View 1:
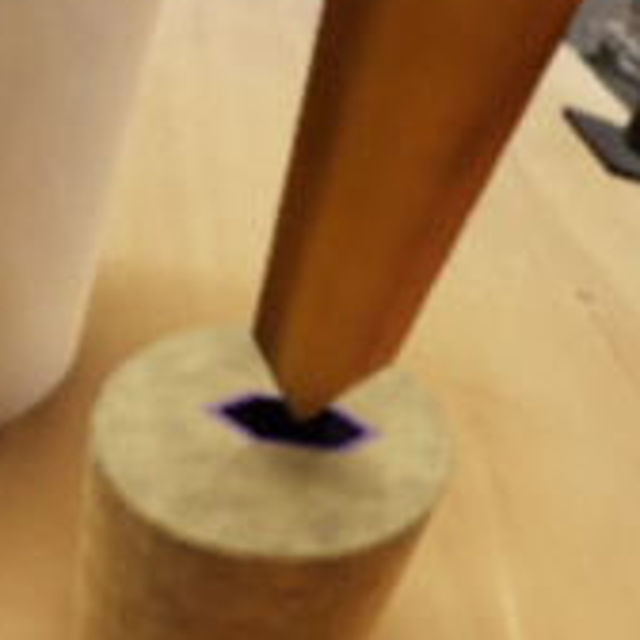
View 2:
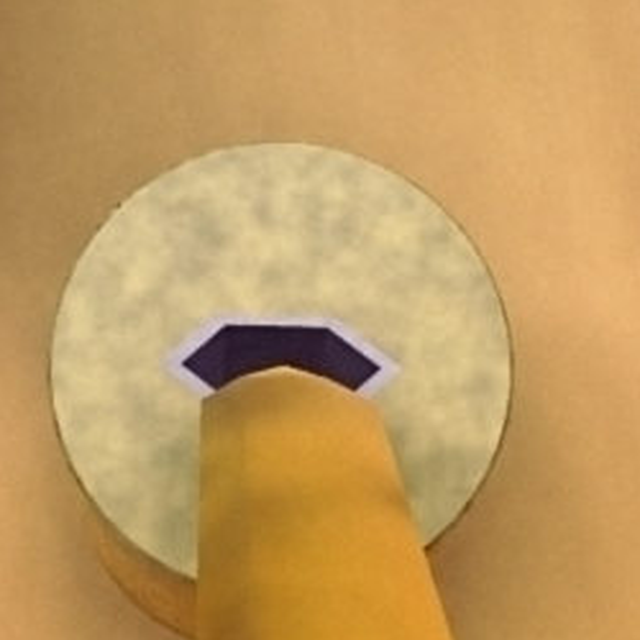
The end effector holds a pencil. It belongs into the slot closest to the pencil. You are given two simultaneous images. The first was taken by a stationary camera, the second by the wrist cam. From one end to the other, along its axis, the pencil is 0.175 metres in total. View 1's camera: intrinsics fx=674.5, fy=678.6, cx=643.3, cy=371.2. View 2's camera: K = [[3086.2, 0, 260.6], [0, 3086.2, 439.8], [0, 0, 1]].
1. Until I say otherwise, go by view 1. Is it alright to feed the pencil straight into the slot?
Not yet. Swing the pencil's tail end 19° to the far side, pivoting on its leading end. Then push it straight in.

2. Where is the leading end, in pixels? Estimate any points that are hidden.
(299, 421)

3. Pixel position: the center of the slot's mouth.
(296, 422)

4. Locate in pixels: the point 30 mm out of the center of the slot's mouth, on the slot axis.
(367, 182)

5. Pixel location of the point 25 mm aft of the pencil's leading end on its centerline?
(348, 289)

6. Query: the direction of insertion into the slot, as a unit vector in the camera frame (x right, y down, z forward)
[-0.46, 0.73, 0.50]

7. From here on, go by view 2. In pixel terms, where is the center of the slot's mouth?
(281, 366)

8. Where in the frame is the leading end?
(284, 368)

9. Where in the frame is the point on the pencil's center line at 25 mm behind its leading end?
(292, 426)

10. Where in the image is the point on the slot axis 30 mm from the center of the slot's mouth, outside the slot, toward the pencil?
(294, 288)

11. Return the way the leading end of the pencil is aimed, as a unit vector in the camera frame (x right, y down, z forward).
[-0.02, -0.18, 0.98]

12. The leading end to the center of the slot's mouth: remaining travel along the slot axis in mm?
0.5 mm

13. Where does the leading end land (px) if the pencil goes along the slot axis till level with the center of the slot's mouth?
(283, 369)

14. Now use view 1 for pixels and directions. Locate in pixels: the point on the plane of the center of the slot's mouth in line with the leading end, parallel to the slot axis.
(298, 424)
